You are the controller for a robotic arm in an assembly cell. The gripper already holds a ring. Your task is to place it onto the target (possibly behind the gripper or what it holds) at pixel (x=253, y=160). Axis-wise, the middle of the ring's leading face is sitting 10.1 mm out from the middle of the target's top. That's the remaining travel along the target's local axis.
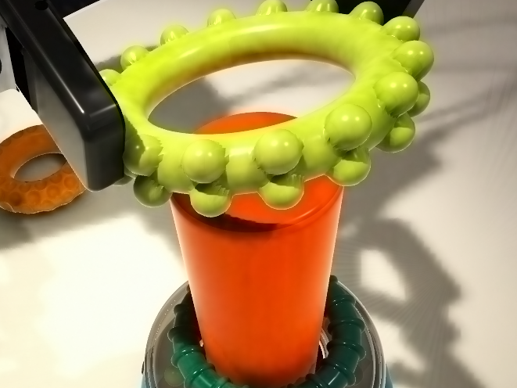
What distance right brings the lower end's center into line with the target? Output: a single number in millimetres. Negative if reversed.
0
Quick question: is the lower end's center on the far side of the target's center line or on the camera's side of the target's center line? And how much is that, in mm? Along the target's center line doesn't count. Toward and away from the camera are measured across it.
0 mm
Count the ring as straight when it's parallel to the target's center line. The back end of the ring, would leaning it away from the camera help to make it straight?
No
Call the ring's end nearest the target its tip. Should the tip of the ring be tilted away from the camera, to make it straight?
Yes
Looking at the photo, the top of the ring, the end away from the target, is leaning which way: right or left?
left
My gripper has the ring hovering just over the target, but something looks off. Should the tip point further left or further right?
Further left.
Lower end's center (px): (251, 124)
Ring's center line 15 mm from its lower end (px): (241, 55)
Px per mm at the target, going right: 4.5
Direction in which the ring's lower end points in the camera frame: [0.22, 0.74, 0.64]
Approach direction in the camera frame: [0.15, 0.61, 0.78]
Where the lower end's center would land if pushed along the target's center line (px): (252, 160)
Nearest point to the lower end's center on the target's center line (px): (251, 124)
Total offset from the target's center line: 0 mm
